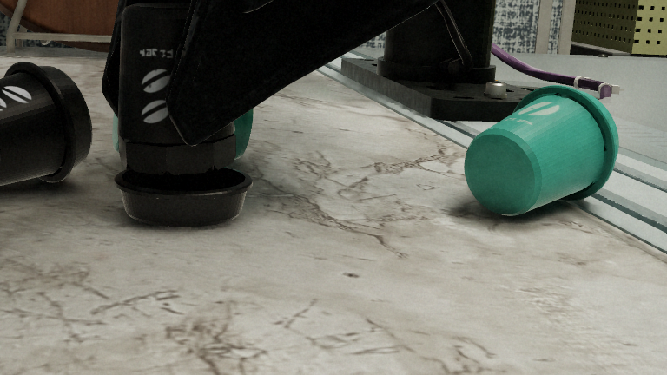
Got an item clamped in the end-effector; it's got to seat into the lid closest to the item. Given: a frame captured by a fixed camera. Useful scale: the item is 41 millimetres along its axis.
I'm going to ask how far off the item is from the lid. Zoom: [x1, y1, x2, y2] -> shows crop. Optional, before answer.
[30, 0, 310, 280]
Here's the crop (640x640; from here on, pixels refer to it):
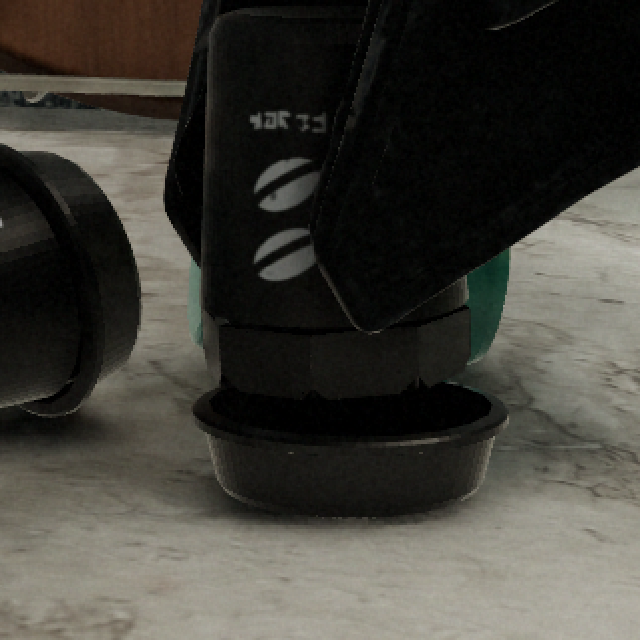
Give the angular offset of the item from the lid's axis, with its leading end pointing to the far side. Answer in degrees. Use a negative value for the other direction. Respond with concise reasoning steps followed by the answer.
If it were straight, the item would be seen about 78° from end-on
It's seen about 76° from end-on
Its rear end leans 78 - 76 = 2° to the near side, so its leading end points to the far side
=> 2
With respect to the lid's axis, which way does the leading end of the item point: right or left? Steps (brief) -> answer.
Leading end at [337, 367]
30 mm back along its center line: [327, 110]
If it were straight, that would be at [339, 109]
The difference has a component of 11.8 px left
At about 8.98 px/mm, that's 11.8 / 8.98 = 1.3 mm
Its rear end leans asin(1.3 / 30) = 2° that way, so its leading end points right
=> right
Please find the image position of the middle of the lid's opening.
[352, 403]
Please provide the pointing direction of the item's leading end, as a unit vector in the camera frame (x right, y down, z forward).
[-0.01, 0.96, 0.27]
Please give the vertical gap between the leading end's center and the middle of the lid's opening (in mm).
3.9 mm
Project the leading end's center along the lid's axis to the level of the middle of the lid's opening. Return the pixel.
[336, 399]
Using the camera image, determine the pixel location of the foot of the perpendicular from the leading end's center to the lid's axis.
[352, 371]
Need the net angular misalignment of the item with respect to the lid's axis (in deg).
3°
